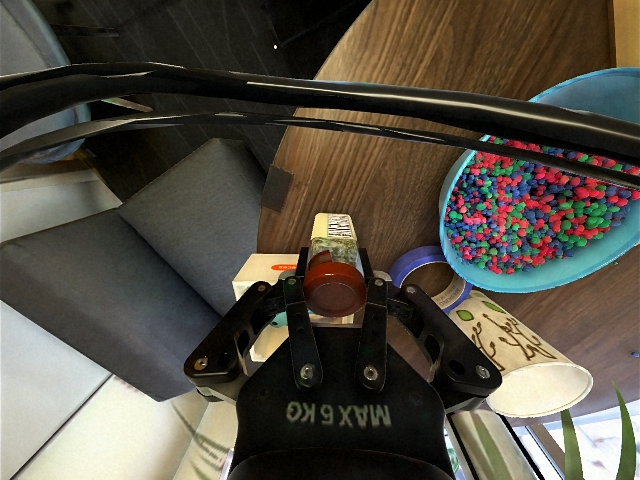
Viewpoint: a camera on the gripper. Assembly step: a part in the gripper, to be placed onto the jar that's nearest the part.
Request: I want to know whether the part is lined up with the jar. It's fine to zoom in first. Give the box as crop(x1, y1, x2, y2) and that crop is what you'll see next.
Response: crop(280, 190, 390, 300)
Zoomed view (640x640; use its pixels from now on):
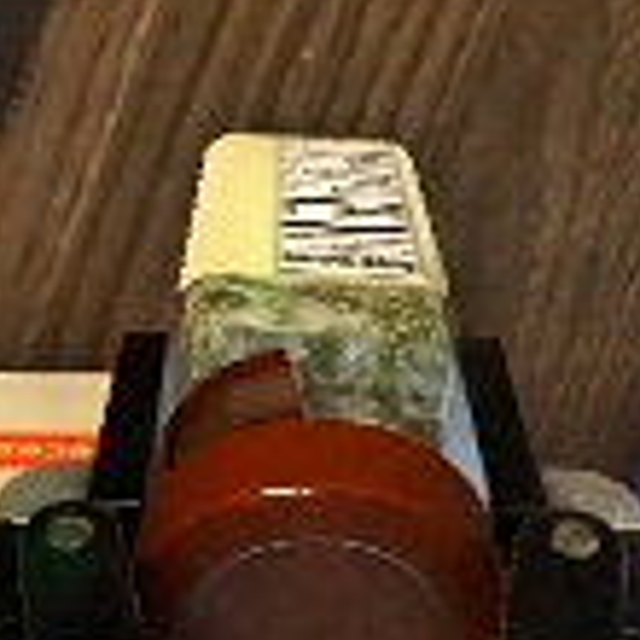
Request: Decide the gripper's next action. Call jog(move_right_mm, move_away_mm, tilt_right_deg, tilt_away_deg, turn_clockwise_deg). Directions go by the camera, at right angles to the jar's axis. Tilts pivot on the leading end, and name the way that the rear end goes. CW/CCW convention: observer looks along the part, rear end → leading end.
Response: jog(-0.2, 1.8, 1, -8, 0)
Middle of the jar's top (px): (310, 525)
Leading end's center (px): (312, 554)
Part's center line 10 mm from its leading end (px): (314, 617)
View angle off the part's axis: 46°
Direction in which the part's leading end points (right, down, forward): [0.04, -0.55, 0.83]
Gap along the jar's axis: 8.3 mm
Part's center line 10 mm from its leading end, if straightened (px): (314, 608)
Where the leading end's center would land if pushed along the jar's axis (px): (311, 513)
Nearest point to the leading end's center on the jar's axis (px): (311, 565)
